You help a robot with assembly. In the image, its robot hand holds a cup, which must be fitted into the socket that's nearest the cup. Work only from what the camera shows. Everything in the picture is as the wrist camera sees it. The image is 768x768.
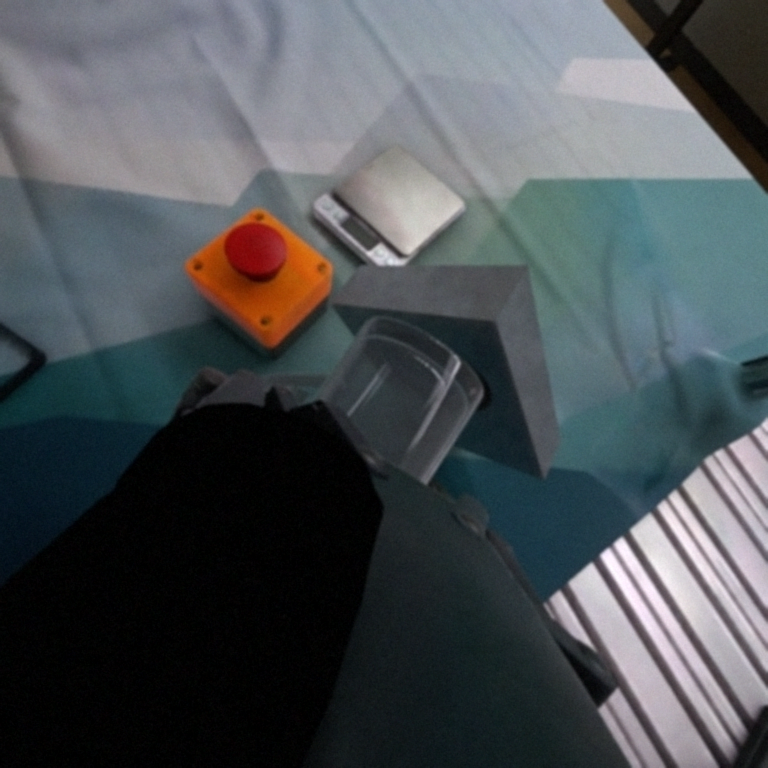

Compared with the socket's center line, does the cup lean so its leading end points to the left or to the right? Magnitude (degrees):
2 degrees right

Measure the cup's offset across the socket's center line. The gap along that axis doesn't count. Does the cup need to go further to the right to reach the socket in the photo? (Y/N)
Y

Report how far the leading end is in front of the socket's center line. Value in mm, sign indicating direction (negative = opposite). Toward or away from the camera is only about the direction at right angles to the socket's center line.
22.1

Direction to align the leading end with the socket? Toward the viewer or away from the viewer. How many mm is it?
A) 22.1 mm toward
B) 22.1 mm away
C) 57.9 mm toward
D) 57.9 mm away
B

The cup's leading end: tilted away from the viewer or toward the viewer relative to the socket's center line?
Toward

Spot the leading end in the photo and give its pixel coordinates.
(422,361)

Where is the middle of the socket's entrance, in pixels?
(433,375)

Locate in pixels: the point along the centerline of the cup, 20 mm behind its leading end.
(401,392)

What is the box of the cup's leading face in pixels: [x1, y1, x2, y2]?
[366, 315, 484, 400]

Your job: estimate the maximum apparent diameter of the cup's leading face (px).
138

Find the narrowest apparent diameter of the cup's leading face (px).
46

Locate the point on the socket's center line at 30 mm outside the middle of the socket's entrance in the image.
(407,417)

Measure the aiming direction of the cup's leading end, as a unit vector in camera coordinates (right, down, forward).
[0.55, -0.80, 0.22]

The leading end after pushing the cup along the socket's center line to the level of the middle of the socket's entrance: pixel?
(428,351)
